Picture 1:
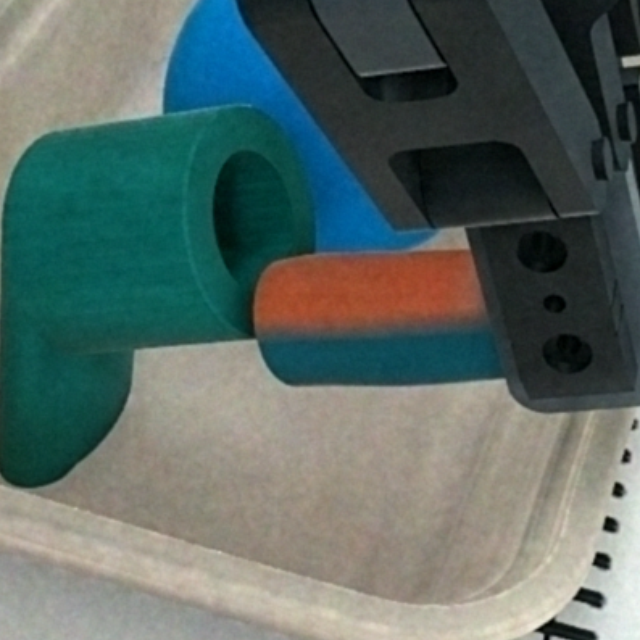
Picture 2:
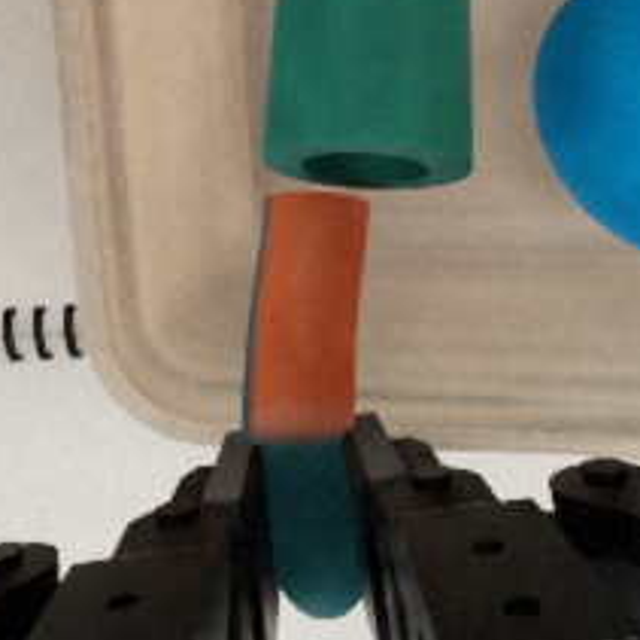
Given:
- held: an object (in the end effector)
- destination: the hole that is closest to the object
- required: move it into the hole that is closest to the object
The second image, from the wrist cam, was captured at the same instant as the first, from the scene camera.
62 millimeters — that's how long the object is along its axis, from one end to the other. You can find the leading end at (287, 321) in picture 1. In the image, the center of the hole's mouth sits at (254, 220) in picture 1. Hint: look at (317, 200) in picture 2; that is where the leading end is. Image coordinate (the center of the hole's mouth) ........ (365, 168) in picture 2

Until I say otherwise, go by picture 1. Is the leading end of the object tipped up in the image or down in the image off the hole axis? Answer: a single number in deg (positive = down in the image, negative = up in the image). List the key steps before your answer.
Leading end at (287, 321)
30 mm back along its center line: (472, 307)
If it were straight, that would be at (469, 305)
The difference has a component of 2.3 px down in the image
At about 7.24 px/mm, that's 2.3 / 7.24 = 0.3 mm
Its back end leans asin(0.3 / 30) = 1° that way, so its leading end points up in the image
Answer: -1
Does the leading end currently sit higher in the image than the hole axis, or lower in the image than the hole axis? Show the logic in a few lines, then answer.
Leading end at (287, 321), hole at (254, 220)
Gap along the axis ≈ 3.3 mm
Pushed straight in, it lands at (268, 323)
Its miss has a component of 103.8 px down in the image
Scale that way ≈ 6.88 px/mm
Offset = 103.8 / 6.88 = 15.1 mm
Answer: Lower
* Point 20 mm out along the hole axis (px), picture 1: (372, 206)
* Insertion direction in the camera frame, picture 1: [-0.87, 0.13, 0.47]
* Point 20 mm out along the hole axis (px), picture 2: (360, 297)
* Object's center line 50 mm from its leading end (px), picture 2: (302, 525)
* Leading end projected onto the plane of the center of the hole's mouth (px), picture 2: (318, 181)
